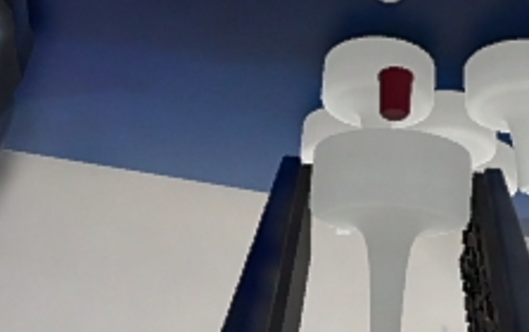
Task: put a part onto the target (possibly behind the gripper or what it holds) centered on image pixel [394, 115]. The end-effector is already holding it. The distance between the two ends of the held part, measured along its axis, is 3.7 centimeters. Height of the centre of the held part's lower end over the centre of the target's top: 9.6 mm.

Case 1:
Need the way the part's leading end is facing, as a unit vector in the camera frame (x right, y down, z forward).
[0.06, -0.87, 0.48]
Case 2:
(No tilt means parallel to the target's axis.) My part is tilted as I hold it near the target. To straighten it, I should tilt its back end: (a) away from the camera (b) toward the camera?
b
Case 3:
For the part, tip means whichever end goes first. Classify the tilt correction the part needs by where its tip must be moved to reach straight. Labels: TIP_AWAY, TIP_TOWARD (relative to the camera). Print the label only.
TIP_AWAY
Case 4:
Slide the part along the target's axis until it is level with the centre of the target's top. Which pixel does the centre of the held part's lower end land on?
(393, 115)
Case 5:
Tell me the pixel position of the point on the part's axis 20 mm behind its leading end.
(388, 253)
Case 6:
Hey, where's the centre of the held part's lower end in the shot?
(392, 155)
